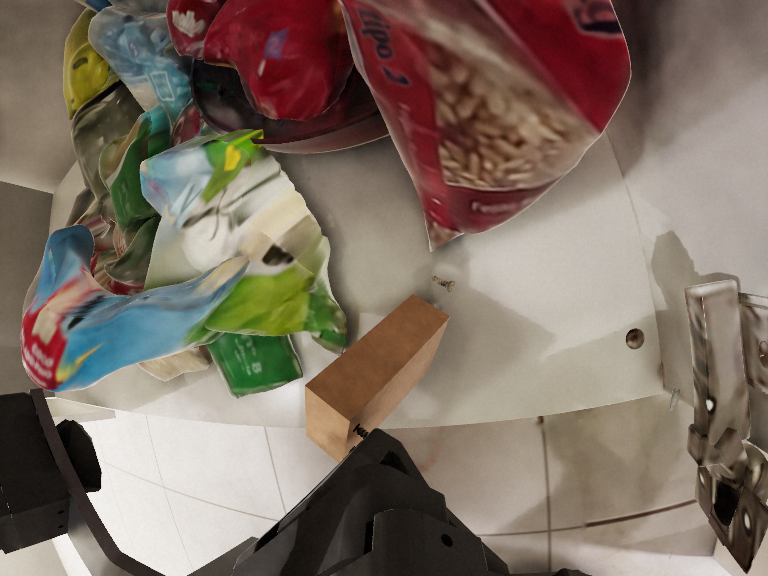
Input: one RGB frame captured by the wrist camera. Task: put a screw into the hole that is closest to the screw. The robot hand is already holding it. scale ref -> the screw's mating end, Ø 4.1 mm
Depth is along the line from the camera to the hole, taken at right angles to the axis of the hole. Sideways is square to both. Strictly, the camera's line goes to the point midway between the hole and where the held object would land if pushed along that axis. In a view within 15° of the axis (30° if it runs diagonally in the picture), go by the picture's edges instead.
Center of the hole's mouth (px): (356, 427)
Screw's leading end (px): (357, 428)
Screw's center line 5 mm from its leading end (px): (366, 435)

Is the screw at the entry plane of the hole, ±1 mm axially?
Yes
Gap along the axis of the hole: 0 mm
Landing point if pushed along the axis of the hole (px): (357, 428)
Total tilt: 1°
